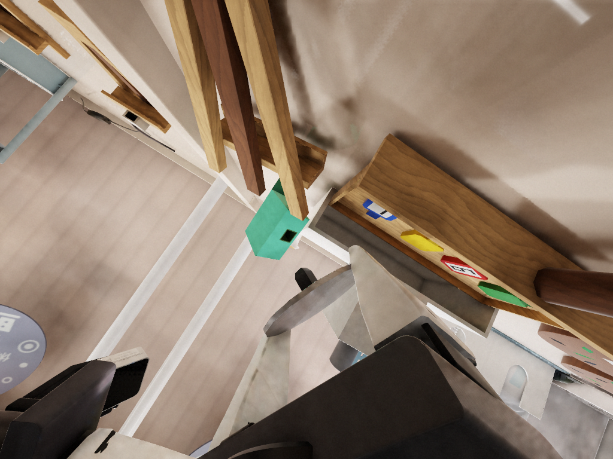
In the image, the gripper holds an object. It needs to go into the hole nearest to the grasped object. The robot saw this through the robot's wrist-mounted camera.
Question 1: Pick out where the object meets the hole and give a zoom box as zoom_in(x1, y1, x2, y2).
zoom_in(230, 200, 340, 310)
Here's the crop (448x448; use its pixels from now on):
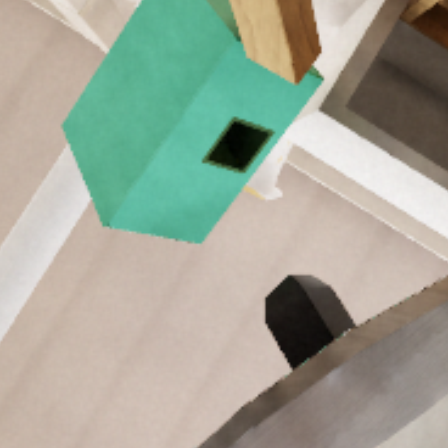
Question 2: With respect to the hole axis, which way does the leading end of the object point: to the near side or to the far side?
Near side
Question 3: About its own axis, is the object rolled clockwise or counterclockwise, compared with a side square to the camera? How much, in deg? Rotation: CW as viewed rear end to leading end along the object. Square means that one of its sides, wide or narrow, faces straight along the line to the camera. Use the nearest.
29° counterclockwise
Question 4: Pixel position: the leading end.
[287, 285]
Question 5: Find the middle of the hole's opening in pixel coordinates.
[238, 146]
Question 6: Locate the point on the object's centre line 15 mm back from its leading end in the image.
[331, 357]
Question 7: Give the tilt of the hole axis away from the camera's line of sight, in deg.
47
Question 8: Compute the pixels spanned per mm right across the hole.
4.7
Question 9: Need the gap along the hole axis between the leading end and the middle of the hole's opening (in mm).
35.4
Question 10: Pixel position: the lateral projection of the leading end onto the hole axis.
[318, 265]
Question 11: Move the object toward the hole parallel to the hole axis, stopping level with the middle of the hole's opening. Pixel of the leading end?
[212, 163]
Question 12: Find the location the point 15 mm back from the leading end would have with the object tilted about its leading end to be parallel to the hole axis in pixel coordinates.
[327, 351]
